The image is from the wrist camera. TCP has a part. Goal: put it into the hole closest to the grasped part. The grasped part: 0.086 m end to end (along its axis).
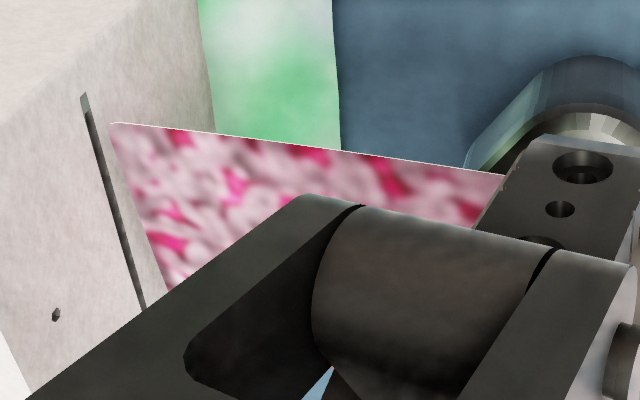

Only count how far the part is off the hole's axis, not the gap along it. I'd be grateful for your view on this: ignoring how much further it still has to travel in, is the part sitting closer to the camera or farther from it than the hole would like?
farther

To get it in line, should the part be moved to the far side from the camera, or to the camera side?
To the camera side, 1.7 mm.

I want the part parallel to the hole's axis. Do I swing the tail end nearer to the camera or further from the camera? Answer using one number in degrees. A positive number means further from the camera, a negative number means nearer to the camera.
10

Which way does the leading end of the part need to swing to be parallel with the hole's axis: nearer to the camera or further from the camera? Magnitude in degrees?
Nearer, 10 deg

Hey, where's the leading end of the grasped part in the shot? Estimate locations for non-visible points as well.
(147, 237)

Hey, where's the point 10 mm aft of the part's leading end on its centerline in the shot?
(187, 245)

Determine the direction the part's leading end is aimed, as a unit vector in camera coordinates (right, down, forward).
[-0.89, -0.16, 0.42]

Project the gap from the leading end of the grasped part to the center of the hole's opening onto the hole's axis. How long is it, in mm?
5.4 mm

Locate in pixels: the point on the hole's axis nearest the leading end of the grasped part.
(144, 235)

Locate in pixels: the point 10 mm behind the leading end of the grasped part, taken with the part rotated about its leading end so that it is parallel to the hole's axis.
(191, 245)

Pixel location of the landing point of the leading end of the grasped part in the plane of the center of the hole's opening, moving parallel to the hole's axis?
(124, 232)
